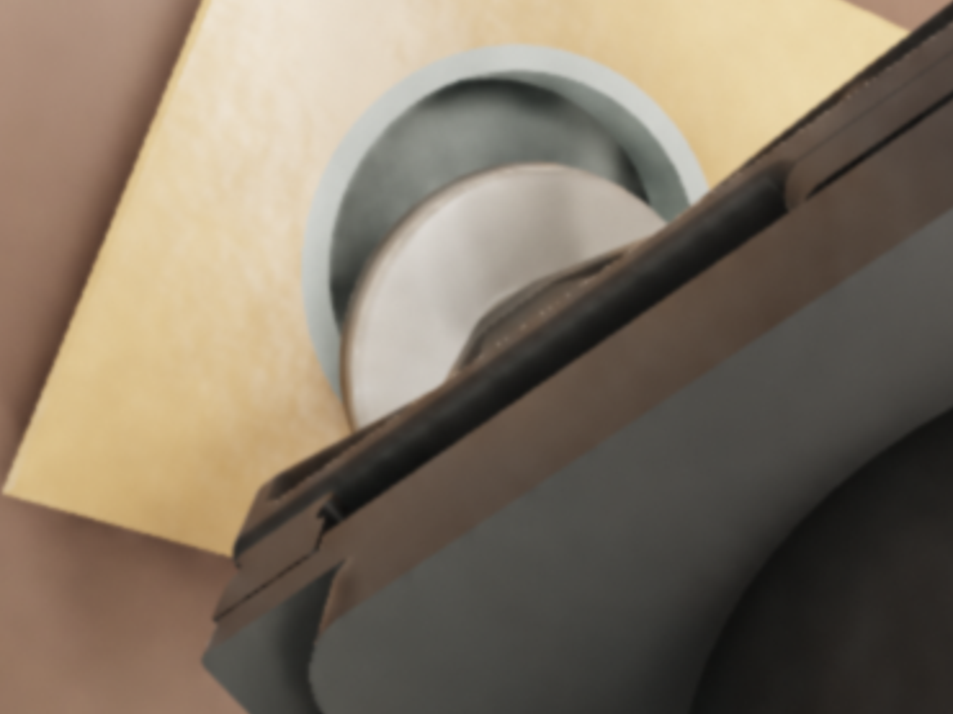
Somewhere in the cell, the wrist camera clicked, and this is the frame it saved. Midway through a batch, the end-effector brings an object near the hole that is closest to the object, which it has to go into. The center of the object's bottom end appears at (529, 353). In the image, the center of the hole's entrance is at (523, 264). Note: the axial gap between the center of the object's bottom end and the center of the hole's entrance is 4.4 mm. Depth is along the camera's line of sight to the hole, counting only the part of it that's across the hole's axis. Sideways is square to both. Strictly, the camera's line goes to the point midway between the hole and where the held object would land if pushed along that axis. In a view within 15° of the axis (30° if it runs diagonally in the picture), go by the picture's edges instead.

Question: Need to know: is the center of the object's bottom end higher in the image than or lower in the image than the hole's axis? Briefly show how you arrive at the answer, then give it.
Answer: Leading end at (529, 353), hole at (523, 264)
Gap along the axis ≈ 4.4 mm
Pushed straight in, it lands at (520, 349)
Its miss has a component of 80.8 px toward the bottom of the picture
Scale that way ≈ 6.15 px/mm
Offset = 80.8 / 6.15 = 13.1 mm
Answer: lower
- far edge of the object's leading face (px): (691, 409)
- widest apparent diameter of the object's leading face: 391 px
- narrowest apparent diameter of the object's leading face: 358 px
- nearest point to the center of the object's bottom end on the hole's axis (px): (531, 266)
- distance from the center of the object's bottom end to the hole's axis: 13.8 mm
